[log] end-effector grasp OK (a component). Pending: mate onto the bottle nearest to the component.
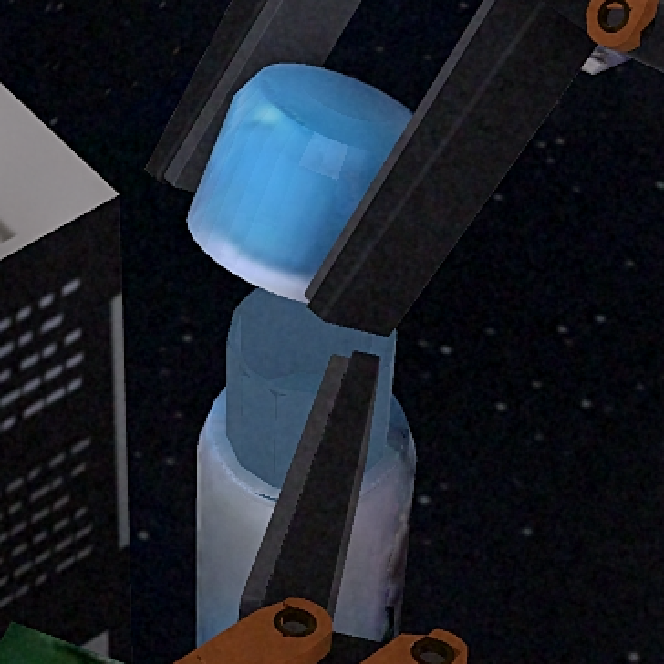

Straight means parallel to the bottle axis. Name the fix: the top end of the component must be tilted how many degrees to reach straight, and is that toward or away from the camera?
21.6 degrees toward the camera
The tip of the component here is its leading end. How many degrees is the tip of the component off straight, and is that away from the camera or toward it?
21.6°, toward the camera
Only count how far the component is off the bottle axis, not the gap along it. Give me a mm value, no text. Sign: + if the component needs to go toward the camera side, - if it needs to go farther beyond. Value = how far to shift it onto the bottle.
-6.7
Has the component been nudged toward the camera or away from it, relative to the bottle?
Toward it
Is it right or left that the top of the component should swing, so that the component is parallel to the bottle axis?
Left
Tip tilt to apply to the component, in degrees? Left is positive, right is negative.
-17.8°
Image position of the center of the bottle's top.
(312, 334)
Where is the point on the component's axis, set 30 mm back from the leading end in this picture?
(343, 108)
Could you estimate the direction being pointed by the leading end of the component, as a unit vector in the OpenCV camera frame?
[-0.33, 0.85, 0.42]
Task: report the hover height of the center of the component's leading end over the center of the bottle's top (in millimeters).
30.6 mm
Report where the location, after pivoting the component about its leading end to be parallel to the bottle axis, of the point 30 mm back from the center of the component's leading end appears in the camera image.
(290, 133)
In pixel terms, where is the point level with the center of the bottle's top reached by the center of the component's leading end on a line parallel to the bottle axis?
(282, 359)
